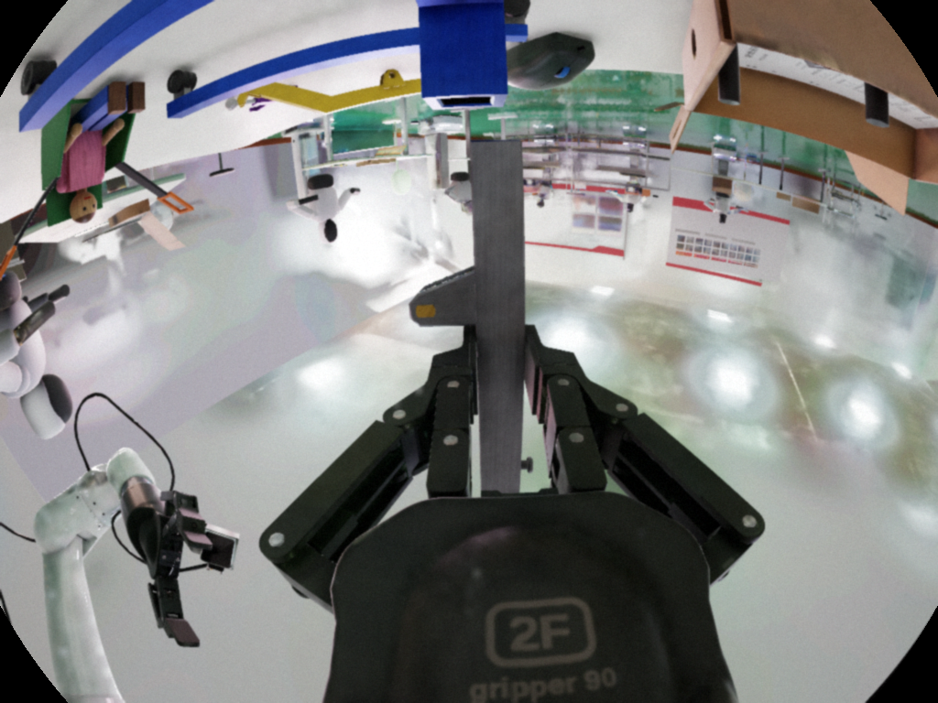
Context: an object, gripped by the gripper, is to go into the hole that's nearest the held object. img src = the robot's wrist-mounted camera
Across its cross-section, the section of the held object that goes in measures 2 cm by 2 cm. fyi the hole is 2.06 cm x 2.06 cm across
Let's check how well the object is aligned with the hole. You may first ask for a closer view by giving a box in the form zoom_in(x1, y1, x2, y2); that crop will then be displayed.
zoom_in(380, 60, 620, 300)
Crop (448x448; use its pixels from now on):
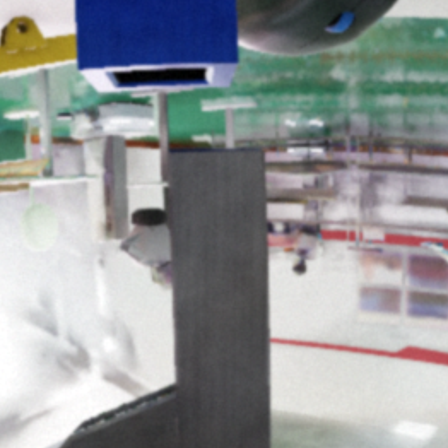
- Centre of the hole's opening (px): (160, 77)
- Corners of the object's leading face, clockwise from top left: (166, 149), (265, 147), (255, 166), (168, 167)
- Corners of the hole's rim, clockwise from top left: (107, 72), (211, 67), (208, 84), (117, 87)
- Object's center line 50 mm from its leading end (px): (220, 379)
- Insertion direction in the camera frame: [-0.04, -0.88, -0.48]
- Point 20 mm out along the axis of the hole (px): (164, 162)
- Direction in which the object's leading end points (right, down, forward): [-0.04, -0.94, -0.34]
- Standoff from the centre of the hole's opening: 19.4 mm
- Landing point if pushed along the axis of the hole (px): (211, 73)
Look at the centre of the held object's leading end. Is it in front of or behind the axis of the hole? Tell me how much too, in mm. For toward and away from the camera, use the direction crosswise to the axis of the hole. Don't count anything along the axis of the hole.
In front, 3.6 mm
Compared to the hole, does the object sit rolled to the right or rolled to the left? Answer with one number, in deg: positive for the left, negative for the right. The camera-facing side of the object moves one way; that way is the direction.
-1
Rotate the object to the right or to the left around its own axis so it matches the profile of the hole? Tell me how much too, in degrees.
Left, 1°
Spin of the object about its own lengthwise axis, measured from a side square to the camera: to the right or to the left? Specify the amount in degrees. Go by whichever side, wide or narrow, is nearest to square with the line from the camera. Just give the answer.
Right, 3°
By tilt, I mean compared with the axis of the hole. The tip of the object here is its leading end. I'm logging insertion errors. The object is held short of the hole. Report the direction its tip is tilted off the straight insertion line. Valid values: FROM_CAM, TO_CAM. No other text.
FROM_CAM
